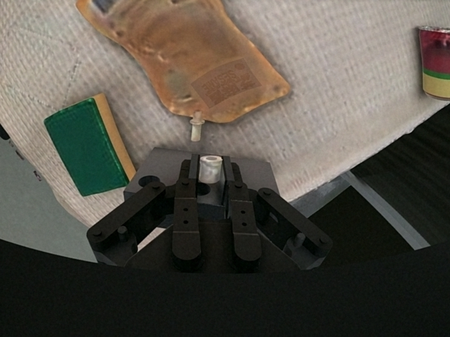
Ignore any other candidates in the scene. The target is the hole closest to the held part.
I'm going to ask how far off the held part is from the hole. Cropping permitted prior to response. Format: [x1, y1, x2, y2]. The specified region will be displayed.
[170, 140, 270, 240]
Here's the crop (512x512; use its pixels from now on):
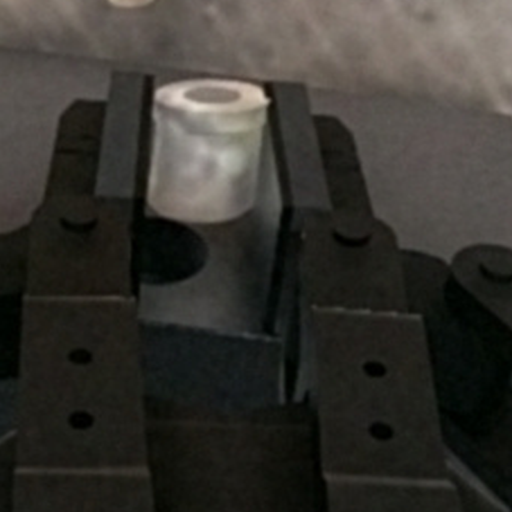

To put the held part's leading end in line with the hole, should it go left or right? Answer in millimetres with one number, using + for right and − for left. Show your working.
Leading end at [197, 208], hole at [149, 249]
Gap along the axis ≈ 6.2 mm
Pushed straight in, it lands at [193, 241]
Its miss has a component of 43.2 px right
Scale that way ≈ 6.41 px/mm
Offset = 43.2 / 6.41 = 6.7 mm
Final answer: -6.7

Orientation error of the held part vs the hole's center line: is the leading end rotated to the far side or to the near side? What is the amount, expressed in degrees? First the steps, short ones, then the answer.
Leading end at [197, 208]
10 mm back along its center line: [204, 147]
If it were straight, that would be at [204, 152]
The difference has a component of 6.6 px to the far side
At about 3.22 px/mm, that's 6.6 / 3.22 = 2.0 mm
Its rear end leans asin(2.0 / 10) = 12° that way, so its leading end points to the near side
Final answer: 12° to the near side

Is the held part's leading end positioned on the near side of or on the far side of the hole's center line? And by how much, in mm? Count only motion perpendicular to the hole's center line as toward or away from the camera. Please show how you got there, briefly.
Leading end at [197, 208], hole at [149, 249]
Gap along the axis ≈ 6.2 mm
Pushed straight in, it lands at [193, 241]
Its miss has a component of 12.3 px to the far side
Scale that way ≈ 3.57 px/mm
Offset = 12.3 / 3.57 = 3.4 mm
Final answer: 3.4 mm to the far side
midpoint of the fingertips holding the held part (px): [202, 150]
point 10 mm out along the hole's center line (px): [154, 194]
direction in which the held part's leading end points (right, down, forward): [-0.13, 0.95, 0.29]
